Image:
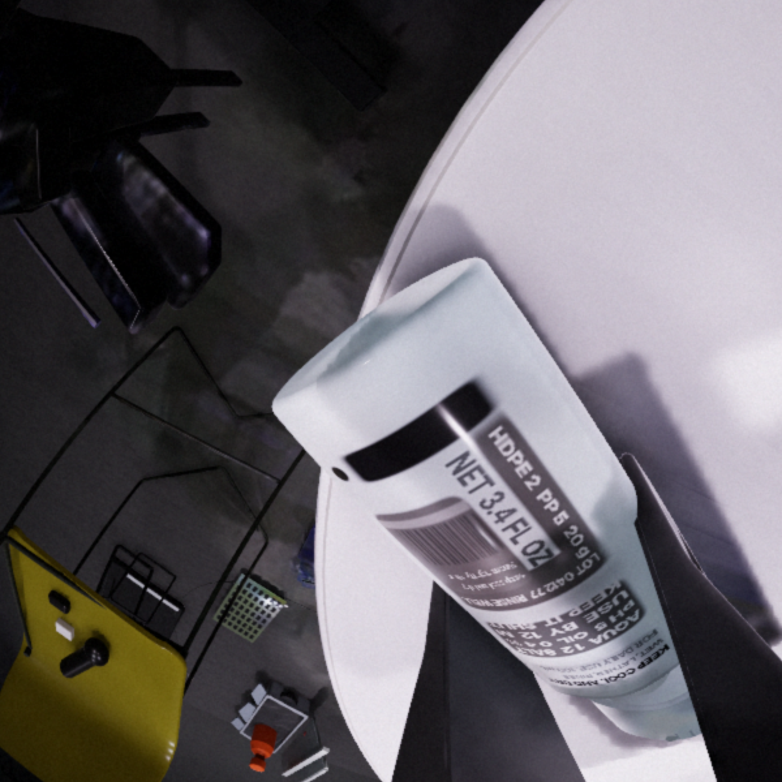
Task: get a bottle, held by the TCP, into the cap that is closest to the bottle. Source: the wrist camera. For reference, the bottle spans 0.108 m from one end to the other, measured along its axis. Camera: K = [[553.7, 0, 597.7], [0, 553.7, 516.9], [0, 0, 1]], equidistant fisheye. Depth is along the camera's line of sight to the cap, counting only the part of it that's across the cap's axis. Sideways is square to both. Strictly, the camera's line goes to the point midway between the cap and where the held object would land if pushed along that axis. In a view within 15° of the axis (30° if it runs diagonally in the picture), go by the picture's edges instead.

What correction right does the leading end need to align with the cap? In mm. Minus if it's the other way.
5
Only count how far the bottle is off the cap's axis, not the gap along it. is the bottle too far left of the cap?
yes
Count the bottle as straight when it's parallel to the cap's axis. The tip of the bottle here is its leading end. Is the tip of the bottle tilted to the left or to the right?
The tip is tilted to the right.
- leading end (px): (642, 666)
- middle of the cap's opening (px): (659, 659)
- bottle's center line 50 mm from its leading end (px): (547, 555)
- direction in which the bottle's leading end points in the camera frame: [0.45, 0.64, 0.62]
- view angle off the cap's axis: 37°
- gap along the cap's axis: 0 mm
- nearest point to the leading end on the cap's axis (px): (658, 658)
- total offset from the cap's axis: 5 mm
